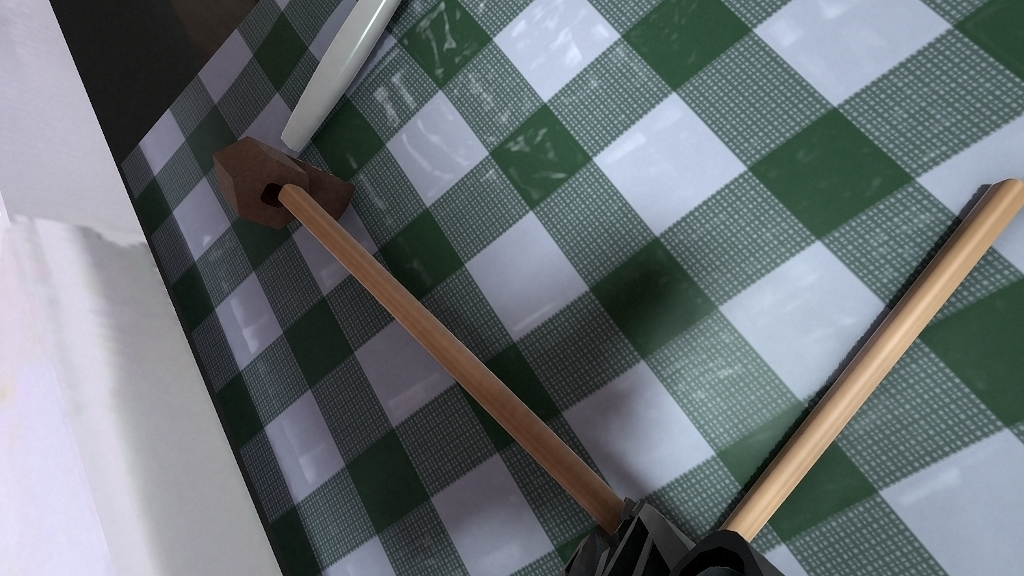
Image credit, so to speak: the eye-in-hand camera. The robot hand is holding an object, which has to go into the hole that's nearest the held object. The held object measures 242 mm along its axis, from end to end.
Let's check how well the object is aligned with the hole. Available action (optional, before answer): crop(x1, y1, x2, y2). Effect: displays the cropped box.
crop(230, 150, 350, 270)
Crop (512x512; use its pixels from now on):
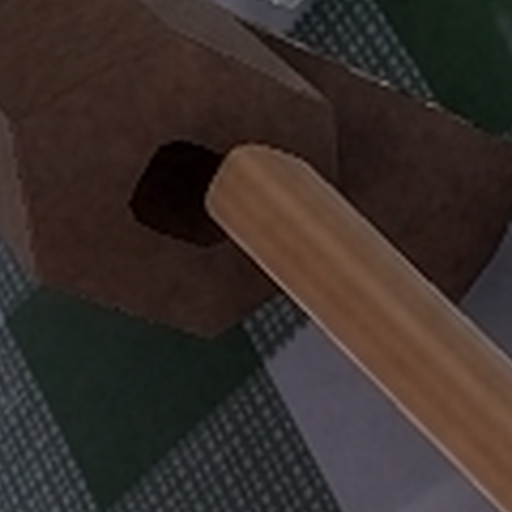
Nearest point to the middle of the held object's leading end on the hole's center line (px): [212, 215]
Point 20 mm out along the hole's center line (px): [307, 317]
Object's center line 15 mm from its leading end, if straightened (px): [339, 269]

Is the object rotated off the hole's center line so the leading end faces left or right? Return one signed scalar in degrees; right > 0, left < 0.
-6

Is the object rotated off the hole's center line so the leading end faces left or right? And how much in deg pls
6° left

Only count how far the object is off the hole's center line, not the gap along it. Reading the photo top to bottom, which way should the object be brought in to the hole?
Toward the bottom

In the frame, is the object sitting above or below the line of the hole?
Above
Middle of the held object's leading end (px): [249, 179]
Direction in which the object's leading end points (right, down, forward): [-0.73, -0.63, 0.28]
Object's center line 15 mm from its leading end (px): [379, 308]
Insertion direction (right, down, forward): [-0.68, -0.51, 0.52]
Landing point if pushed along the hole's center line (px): [229, 159]

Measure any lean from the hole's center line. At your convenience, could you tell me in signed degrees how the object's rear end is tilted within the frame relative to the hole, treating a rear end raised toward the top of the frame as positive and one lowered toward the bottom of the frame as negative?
-15°

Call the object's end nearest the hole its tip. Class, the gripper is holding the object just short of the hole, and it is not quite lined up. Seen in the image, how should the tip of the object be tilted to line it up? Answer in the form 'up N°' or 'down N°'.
down 15°
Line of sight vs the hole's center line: 27°
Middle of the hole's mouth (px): [193, 194]
